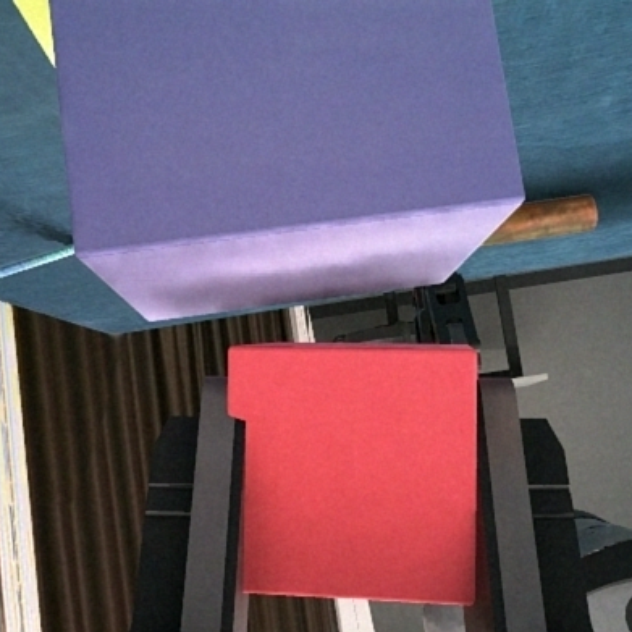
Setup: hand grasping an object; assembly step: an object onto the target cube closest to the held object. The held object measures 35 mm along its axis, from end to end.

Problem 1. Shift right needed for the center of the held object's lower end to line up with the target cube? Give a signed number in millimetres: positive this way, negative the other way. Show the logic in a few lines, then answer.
Leading end at (361, 345), target cube at (300, 273)
Gap along the axis ≈ 9.0 mm
Pushed straight on, it lands at (353, 290)
Its miss has a component of 50.7 px right
Scale that way ≈ 6.69 px/mm
Offset = 50.7 / 6.69 = 7.6 mm
Answer: -7.6

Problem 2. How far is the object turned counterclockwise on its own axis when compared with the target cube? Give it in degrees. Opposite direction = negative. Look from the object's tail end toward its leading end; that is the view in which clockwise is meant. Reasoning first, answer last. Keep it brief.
Across its leading end, its midline runs from (254, 343) to (473, 346)
Matched to the target cube, that would run from (251, 344) to (470, 346)
So it's rolled about 11° counterclockwise
Answer: +11

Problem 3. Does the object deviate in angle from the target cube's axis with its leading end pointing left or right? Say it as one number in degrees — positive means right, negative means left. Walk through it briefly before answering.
Leading end at (361, 345)
30 mm back along its center line: (360, 533)
If it were straight, that would be at (389, 535)
The difference has a component of 28.6 px left
At about 6.36 px/mm, that's 28.6 / 6.36 = 4.5 mm
Its tail end leans asin(4.5 / 30) = 9° that way, so its leading end points right
Answer: +9

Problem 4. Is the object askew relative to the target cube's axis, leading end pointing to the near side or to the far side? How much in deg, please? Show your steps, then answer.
If it were straight, the object would be seen about 84° from end-on
It's seen about 91° from end-on
Its tail end leans 91 - 84 = 7° to the far side, so its leading end points to the near side
Answer: 7° to the near side

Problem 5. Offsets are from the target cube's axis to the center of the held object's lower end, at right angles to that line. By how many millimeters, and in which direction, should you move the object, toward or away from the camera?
20.1 mm toward the camera

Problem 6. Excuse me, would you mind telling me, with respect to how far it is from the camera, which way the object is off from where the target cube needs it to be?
Too far from the camera

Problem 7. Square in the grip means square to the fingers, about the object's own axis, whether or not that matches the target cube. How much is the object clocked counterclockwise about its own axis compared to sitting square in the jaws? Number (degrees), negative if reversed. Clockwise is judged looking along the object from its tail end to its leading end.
+9

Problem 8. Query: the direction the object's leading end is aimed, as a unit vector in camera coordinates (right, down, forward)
[0.01, -1.00, 0.00]

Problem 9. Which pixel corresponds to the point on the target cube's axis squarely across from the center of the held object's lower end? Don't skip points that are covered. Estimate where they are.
(308, 338)
